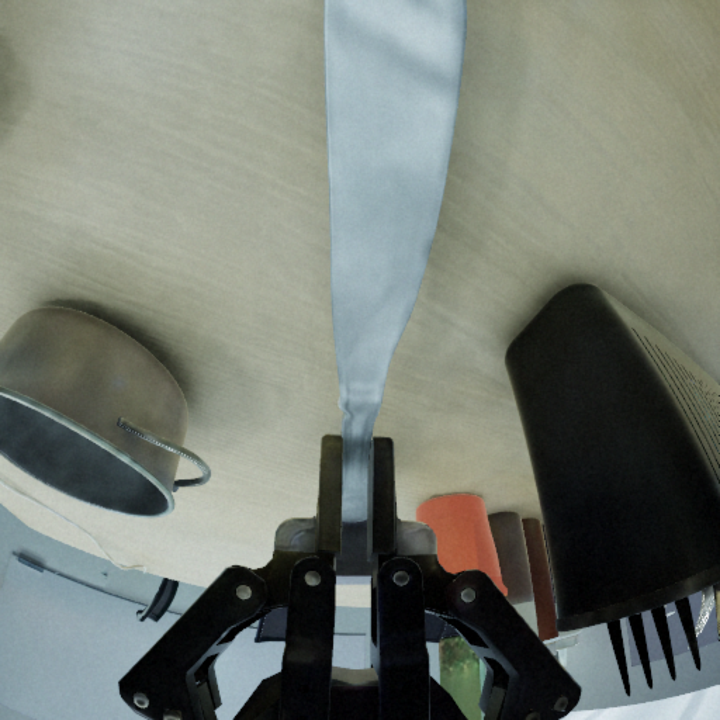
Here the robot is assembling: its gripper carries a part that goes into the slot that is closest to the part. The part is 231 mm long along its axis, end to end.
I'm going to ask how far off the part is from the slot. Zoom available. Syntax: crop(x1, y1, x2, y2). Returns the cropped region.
crop(270, 430, 420, 580)
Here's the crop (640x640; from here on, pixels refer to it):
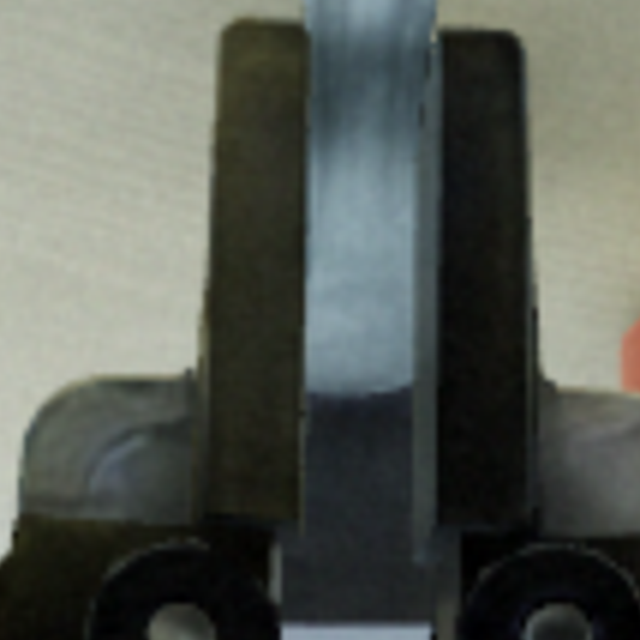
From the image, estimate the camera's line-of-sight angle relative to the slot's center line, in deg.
17°
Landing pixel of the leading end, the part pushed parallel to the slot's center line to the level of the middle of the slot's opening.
(342, 393)
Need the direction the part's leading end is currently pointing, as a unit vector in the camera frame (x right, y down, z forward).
[-0.05, 0.67, 0.74]
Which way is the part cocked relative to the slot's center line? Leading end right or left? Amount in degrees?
right, 2°
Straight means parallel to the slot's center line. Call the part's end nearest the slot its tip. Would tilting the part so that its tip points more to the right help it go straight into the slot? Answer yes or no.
no
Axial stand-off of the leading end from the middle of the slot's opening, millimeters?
Unclear at this size: probably 0 to 19 mm. A closer look would help.
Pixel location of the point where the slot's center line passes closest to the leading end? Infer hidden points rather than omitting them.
(385, 393)
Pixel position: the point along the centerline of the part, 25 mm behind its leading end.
(349, 320)
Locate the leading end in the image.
(343, 387)
